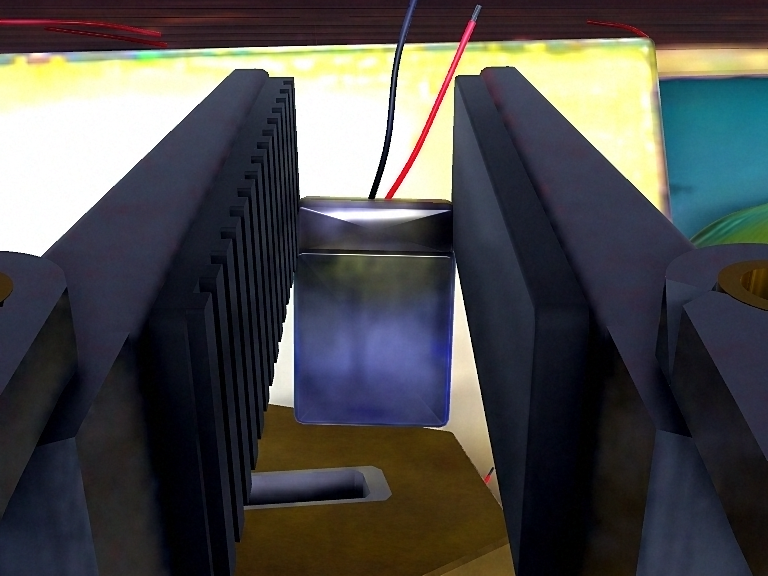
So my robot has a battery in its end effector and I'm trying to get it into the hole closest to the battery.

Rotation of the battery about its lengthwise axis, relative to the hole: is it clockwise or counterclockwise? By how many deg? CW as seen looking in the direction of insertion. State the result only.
Clockwise, 11°
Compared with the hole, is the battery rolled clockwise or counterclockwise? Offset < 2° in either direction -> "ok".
Clockwise
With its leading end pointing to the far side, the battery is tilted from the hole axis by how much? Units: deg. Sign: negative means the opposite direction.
1
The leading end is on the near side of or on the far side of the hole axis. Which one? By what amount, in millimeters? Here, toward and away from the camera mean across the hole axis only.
Near side, 3 mm
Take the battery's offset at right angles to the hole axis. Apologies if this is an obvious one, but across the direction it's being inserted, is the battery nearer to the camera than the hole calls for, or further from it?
nearer
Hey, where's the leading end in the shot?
[371, 419]
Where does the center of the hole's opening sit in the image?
[281, 488]
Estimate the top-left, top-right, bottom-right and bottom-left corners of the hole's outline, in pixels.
[194, 479], [361, 469], [372, 497], [193, 509]
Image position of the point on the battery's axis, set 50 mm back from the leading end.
[379, 21]
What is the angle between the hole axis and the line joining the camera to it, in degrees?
64°
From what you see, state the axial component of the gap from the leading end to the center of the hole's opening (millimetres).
11 mm
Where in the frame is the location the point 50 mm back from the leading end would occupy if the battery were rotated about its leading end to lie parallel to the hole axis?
[379, 21]
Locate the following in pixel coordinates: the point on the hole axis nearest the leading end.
[281, 412]
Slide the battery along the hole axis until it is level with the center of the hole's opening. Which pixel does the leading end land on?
[370, 496]
